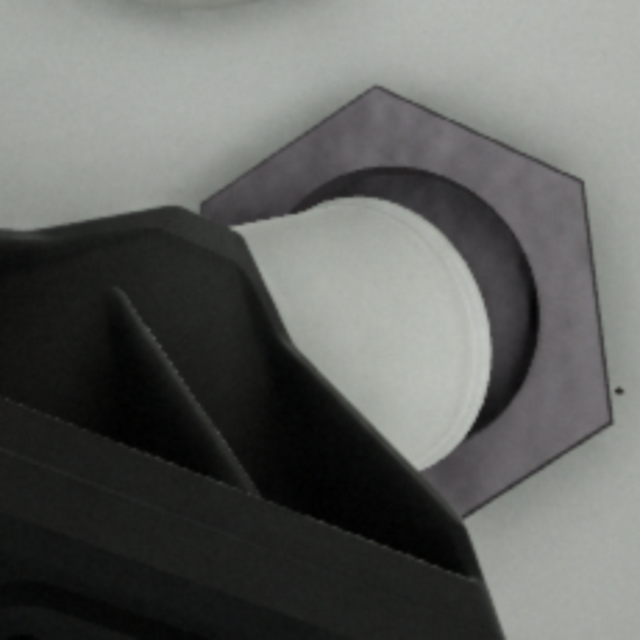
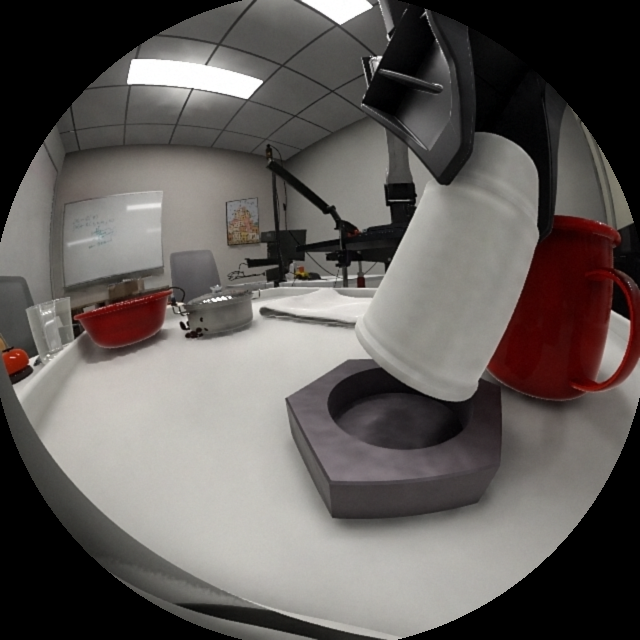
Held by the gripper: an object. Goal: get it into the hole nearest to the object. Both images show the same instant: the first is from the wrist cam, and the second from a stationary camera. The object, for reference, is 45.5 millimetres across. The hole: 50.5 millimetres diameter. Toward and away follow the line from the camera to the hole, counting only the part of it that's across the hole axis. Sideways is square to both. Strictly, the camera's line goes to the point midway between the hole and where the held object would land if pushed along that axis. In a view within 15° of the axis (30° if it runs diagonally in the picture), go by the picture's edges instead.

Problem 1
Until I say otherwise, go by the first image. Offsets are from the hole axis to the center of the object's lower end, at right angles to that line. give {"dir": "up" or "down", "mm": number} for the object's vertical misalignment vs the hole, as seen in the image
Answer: {"dir": "down", "mm": 4.6}

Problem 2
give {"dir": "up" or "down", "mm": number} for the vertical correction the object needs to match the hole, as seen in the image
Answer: {"dir": "up", "mm": 4.6}

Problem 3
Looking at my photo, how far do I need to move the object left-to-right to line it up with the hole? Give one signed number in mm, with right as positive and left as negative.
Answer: +3.0 mm

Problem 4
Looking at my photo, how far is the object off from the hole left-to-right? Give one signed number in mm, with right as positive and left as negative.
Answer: -3.0 mm

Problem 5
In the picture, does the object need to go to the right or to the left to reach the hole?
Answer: It needs to go to the right.

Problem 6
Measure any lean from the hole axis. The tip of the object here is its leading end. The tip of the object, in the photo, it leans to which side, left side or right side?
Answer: right

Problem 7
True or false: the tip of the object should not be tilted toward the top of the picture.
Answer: True

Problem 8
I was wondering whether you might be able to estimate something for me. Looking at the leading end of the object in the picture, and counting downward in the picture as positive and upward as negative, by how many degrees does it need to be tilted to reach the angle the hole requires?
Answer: +6°

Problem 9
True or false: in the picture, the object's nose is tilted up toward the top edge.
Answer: True
